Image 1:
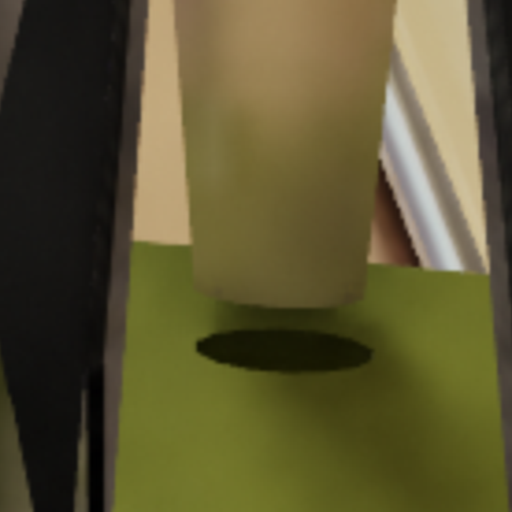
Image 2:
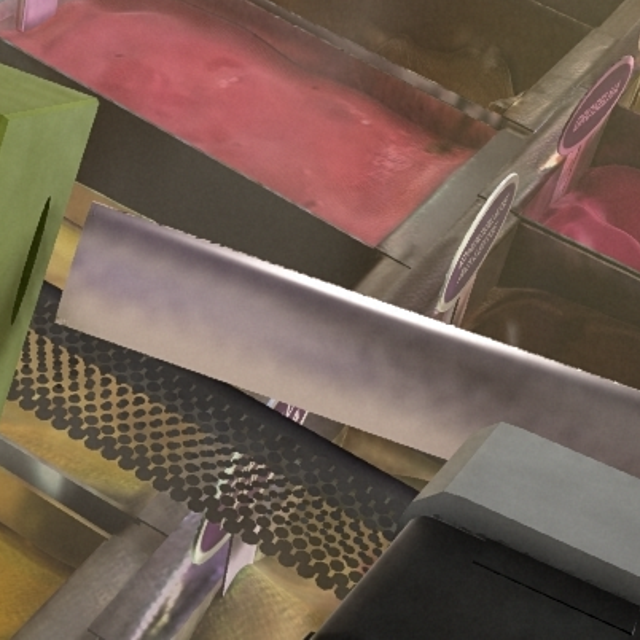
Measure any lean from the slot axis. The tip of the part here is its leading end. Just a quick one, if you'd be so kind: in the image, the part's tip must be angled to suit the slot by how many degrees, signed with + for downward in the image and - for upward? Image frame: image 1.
-6°
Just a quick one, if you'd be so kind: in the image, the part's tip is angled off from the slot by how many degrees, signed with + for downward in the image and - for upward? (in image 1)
+6°
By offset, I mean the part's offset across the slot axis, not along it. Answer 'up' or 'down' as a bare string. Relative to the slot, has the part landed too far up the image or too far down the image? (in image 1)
up
